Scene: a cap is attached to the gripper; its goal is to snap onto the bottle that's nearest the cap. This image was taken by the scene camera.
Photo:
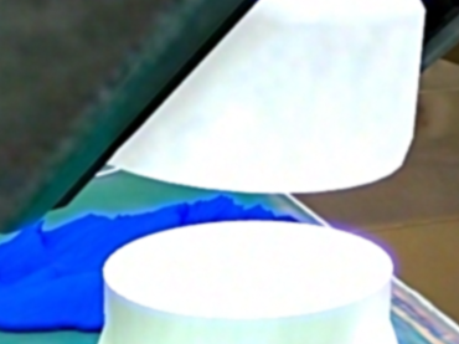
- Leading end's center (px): (235, 133)
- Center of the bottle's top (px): (248, 264)
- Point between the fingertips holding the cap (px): (149, 97)
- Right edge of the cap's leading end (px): (407, 147)
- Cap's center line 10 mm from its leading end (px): (244, 38)
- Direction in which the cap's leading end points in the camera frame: [-0.10, 0.94, 0.32]
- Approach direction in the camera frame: [0.00, 0.97, 0.26]
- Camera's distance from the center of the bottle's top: 12.3 cm
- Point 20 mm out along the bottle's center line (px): (246, 75)
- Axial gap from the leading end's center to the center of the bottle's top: 13.7 mm
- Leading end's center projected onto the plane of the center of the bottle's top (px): (237, 260)
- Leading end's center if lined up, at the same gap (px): (246, 136)

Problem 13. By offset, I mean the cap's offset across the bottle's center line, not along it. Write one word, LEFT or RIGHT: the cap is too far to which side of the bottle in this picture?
LEFT

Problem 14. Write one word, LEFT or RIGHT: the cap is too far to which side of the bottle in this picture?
LEFT

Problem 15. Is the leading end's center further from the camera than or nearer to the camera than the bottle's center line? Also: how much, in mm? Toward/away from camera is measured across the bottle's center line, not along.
Further, 1.3 mm

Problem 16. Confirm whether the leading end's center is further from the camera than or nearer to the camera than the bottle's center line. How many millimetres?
Further, 1.3 mm

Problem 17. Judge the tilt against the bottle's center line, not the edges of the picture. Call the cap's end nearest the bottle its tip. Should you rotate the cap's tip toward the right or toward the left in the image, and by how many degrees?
Toward the right, 6°

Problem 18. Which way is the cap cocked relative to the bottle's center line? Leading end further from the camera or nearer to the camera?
Further
